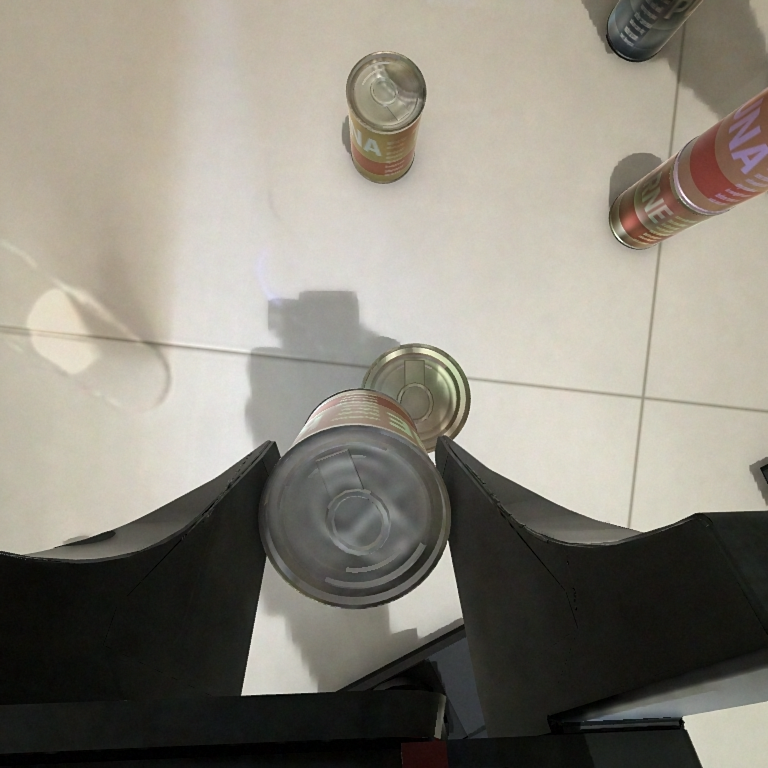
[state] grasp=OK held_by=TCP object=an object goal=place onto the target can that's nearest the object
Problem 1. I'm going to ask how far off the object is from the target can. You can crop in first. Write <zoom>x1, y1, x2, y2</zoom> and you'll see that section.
<zoom>210, 280, 590, 660</zoom>
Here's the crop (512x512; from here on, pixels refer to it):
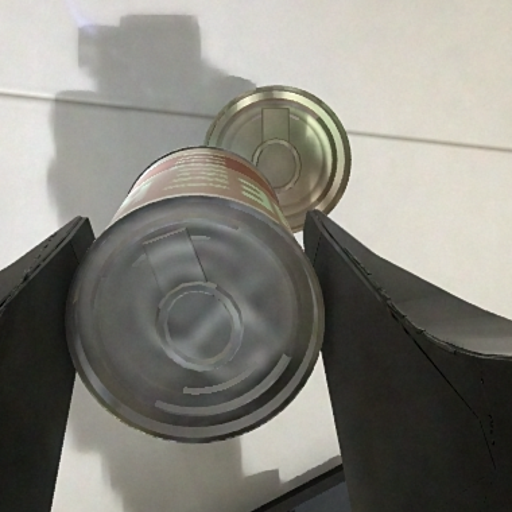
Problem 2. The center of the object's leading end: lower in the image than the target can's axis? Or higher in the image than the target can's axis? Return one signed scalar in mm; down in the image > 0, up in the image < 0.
20.9
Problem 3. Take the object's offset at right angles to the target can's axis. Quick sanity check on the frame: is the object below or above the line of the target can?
Below
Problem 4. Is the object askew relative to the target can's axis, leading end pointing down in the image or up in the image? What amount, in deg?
Up, 6.3 degrees
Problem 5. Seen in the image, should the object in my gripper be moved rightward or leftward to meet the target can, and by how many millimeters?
Rightward, 26.4 mm
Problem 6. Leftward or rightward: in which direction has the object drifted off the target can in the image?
Leftward
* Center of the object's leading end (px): (202, 223)
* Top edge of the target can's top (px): (277, 84)
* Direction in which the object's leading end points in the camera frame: [-0.03, -0.12, 0.99]
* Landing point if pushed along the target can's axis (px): (202, 219)
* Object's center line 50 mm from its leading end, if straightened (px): (199, 252)
